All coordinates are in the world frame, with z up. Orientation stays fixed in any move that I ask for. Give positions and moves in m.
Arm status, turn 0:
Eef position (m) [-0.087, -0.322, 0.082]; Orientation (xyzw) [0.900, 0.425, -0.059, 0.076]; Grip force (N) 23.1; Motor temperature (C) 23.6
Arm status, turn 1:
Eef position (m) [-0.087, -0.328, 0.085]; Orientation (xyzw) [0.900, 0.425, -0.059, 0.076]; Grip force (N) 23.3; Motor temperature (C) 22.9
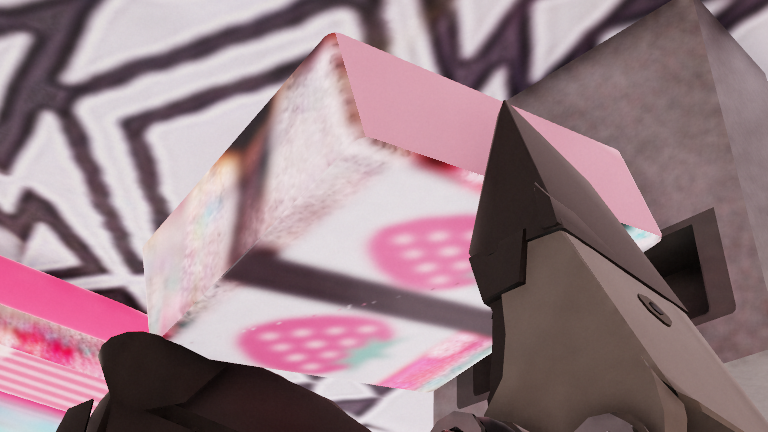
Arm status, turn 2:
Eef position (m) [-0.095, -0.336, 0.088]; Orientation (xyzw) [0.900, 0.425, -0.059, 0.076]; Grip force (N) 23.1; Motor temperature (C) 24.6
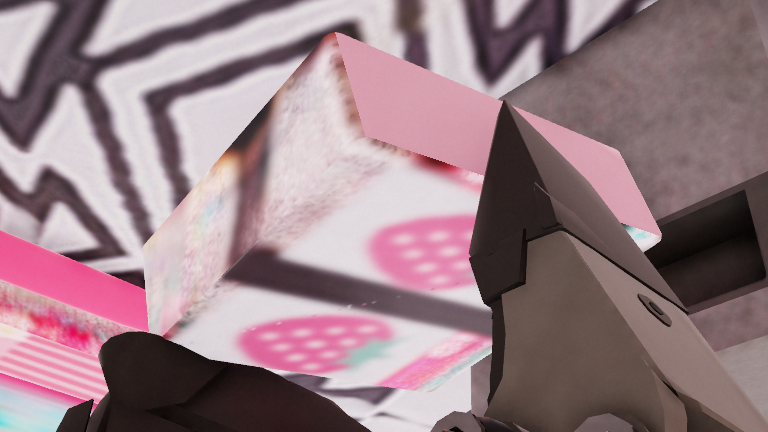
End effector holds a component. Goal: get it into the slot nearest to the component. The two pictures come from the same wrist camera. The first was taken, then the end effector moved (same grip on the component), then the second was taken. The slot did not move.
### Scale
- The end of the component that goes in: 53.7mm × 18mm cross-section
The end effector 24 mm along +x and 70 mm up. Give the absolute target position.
[-0.071, -0.336, 0.158]
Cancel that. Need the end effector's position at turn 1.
[-0.087, -0.328, 0.085]
